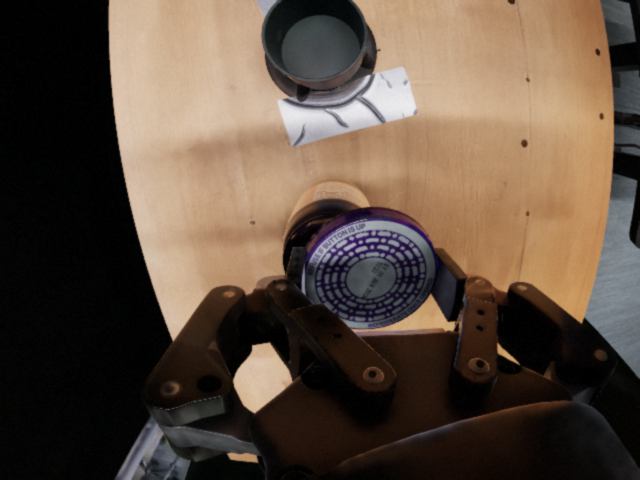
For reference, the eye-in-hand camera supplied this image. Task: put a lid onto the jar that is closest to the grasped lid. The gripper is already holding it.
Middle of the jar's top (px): (331, 267)
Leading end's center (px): (369, 269)
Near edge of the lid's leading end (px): (367, 206)
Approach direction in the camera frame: [0.05, -0.34, 0.94]
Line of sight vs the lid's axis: 35°
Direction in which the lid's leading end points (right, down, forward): [-0.01, -0.48, 0.88]
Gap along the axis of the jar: 34.8 mm
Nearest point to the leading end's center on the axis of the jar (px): (329, 296)
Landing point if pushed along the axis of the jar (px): (363, 244)
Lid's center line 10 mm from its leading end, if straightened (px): (371, 278)
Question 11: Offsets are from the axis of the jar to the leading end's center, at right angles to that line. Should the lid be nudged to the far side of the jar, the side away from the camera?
Yes
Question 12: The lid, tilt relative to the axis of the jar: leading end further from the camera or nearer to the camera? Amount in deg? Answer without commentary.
Nearer, 9°
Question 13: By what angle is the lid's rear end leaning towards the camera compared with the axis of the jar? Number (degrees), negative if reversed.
-9
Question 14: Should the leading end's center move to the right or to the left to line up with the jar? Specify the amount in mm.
Left, 20.6 mm
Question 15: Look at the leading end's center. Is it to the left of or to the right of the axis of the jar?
Right
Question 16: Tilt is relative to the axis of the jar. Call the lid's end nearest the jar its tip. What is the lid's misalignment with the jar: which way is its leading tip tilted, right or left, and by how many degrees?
Left, 2 degrees
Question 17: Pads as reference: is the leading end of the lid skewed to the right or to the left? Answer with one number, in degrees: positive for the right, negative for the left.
1
